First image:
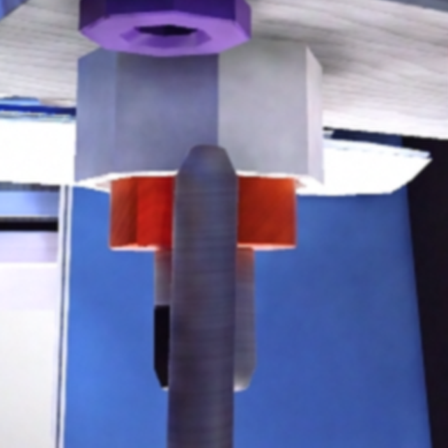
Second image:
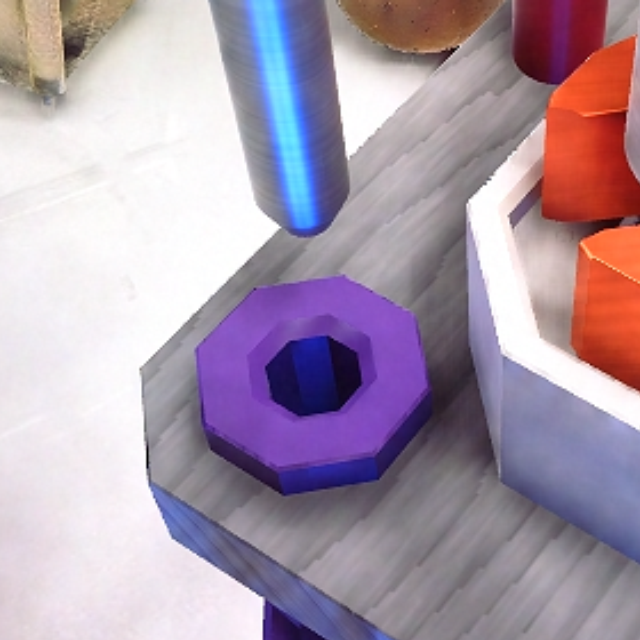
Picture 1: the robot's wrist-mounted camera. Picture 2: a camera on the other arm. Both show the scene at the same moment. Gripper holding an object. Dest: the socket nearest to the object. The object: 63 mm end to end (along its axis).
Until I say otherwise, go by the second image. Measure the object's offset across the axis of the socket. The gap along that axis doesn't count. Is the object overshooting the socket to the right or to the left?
right
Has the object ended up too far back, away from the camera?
Yes
